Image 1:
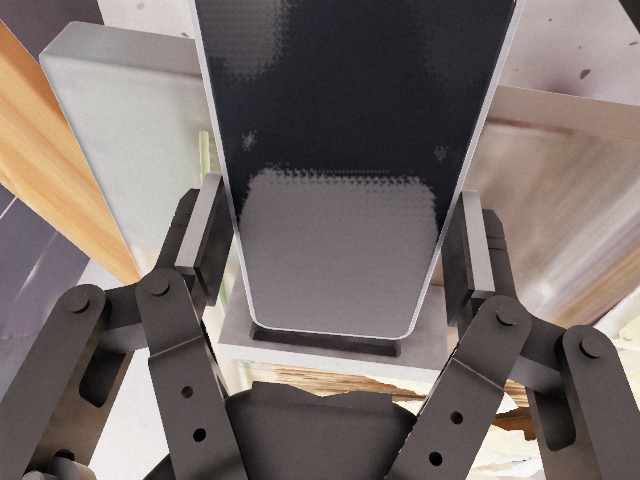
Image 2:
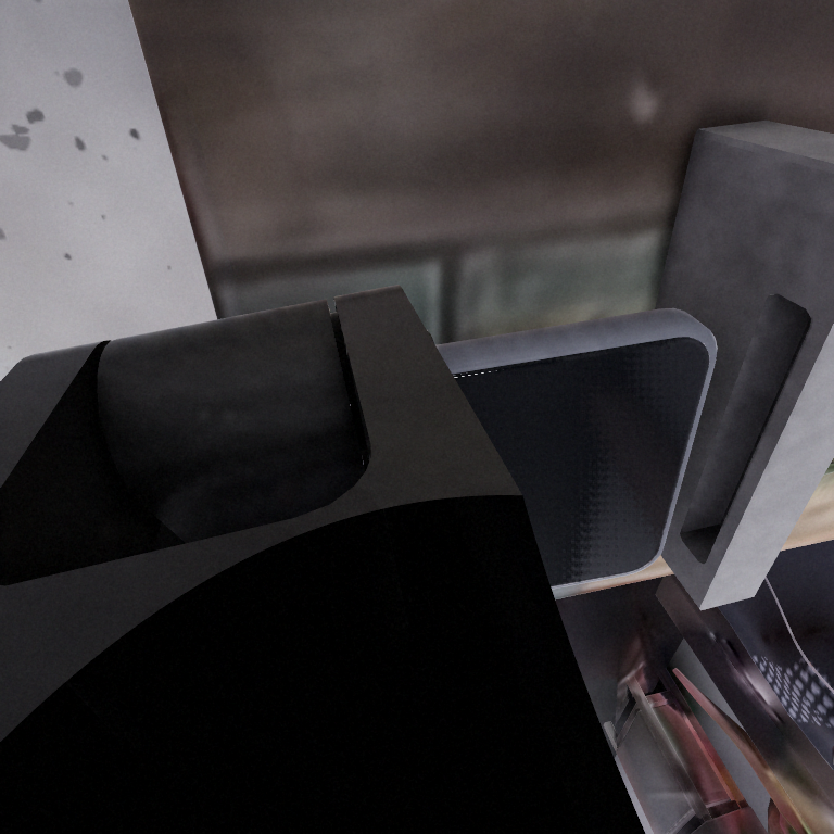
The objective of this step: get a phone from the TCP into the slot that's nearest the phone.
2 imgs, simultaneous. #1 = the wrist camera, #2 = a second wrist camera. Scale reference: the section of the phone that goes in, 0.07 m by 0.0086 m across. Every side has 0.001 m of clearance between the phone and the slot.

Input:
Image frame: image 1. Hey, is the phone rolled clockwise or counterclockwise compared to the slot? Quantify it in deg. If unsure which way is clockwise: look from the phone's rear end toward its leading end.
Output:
1 deg counterclockwise
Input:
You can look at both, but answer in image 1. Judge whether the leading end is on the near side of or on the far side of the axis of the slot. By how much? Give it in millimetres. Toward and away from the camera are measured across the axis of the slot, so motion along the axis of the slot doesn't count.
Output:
0.3 mm to the near side
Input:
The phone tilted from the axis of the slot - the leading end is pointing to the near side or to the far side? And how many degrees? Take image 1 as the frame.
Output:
5 deg to the near side
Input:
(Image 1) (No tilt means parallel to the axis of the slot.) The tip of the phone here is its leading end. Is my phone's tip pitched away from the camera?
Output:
No.
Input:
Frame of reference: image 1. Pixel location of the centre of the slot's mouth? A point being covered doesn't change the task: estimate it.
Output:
(325, 338)
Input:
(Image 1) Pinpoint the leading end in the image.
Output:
(330, 327)
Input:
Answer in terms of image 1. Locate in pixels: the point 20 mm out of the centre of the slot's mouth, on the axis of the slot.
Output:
(327, 319)
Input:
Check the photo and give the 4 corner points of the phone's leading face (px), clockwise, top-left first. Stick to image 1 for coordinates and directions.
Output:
(264, 313), (399, 325), (399, 341), (261, 329)
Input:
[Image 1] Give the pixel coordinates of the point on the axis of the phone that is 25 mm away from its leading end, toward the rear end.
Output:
(332, 295)
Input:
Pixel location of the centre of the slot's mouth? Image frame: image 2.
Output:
(731, 450)
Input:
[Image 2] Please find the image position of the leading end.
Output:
(679, 456)
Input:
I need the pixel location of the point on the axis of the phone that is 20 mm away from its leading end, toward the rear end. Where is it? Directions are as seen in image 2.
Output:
(590, 472)
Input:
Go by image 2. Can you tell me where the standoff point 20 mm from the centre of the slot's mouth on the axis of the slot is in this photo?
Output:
(648, 468)
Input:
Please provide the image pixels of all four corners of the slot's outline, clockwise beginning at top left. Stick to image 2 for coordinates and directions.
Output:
(769, 289), (815, 314), (703, 567), (678, 536)
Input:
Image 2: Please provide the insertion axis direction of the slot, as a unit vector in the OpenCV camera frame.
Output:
[0.97, -0.19, 0.13]
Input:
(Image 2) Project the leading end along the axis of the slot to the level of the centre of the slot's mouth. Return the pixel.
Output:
(735, 444)
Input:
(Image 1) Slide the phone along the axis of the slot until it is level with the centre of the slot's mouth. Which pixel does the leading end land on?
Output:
(329, 339)
